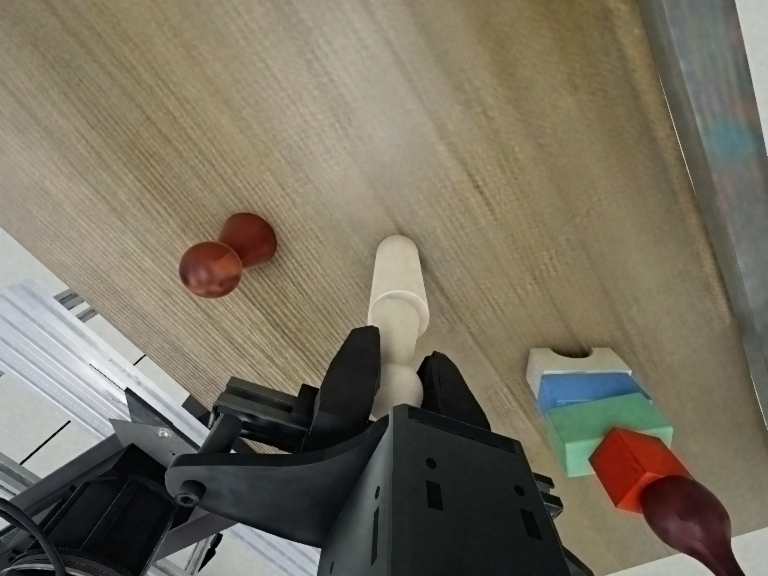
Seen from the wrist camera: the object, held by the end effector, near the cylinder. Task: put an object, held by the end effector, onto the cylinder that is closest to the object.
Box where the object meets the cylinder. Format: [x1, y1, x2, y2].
[290, 240, 490, 440]
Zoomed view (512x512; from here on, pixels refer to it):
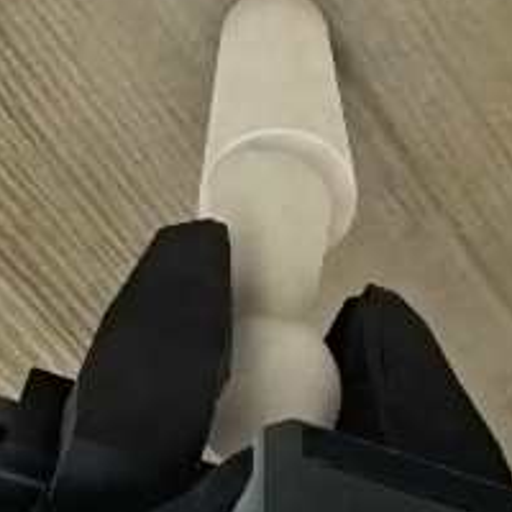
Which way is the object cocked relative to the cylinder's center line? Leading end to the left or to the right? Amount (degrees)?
0°
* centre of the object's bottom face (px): (264, 206)
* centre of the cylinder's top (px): (278, 203)
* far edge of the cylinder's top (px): (278, 269)
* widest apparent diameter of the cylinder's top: 157 px
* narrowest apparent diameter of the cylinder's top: 136 px
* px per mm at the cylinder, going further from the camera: 4.7
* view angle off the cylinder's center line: 30°
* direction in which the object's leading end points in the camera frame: [0.03, -0.43, 0.90]
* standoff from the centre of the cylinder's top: 1 mm
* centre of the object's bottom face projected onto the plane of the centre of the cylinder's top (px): (264, 202)
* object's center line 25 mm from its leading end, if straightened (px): (264, 285)
